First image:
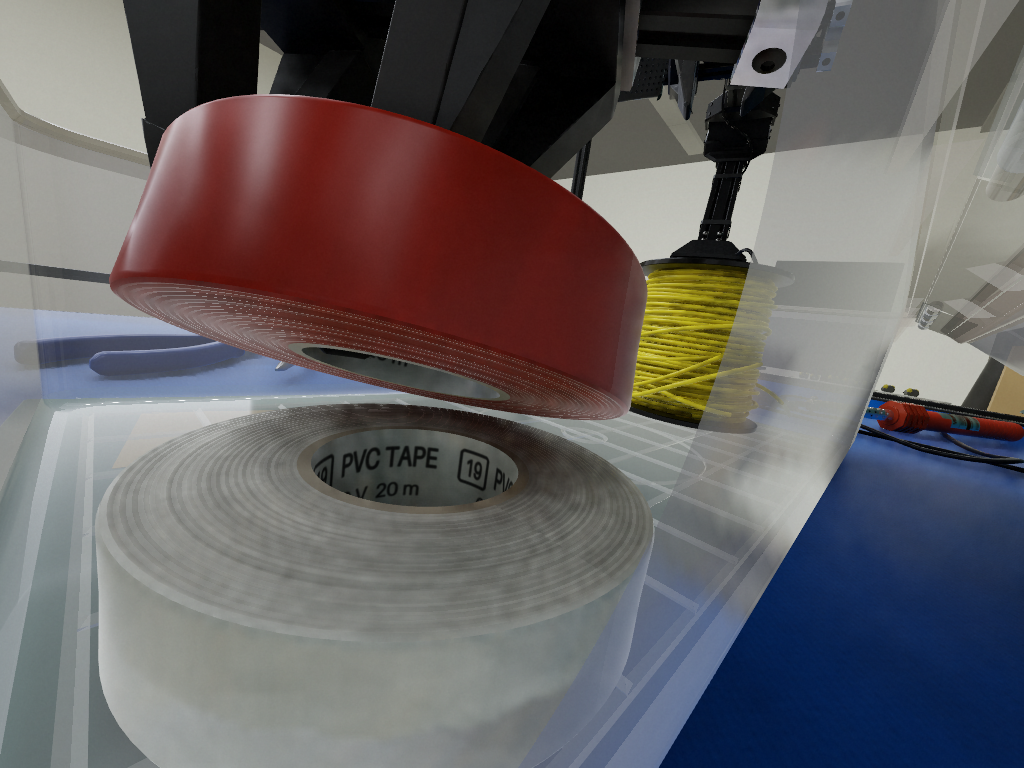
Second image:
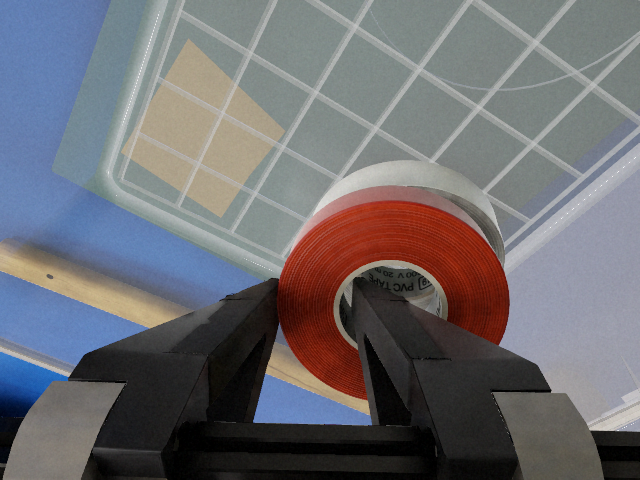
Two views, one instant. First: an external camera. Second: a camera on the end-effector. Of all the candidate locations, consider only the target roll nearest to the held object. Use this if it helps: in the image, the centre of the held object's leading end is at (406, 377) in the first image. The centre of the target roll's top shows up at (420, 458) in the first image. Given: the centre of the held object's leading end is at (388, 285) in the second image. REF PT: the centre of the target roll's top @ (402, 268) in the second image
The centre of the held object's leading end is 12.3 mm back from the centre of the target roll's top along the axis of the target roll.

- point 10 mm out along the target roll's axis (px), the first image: (427, 399)
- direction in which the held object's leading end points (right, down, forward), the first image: [-0.19, 0.97, -0.15]
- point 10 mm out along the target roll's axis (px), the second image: (403, 287)
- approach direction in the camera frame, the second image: [0.10, -0.64, 0.76]
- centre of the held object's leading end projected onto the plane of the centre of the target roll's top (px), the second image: (387, 261)
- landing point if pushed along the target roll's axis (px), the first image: (399, 446)

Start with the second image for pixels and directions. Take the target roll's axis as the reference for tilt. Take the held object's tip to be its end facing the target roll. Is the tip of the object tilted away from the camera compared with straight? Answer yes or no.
yes

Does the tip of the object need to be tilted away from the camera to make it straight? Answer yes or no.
no

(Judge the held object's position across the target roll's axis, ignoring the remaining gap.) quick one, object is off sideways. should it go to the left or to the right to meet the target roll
to the right

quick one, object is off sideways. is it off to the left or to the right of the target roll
to the left

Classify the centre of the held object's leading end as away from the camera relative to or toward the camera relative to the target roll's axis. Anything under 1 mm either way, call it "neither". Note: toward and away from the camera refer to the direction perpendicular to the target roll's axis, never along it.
toward

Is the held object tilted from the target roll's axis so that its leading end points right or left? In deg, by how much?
left, 1.2 degrees

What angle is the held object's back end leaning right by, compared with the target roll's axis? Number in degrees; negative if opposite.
1.2

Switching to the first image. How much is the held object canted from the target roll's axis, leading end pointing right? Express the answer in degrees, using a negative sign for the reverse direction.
-7.0
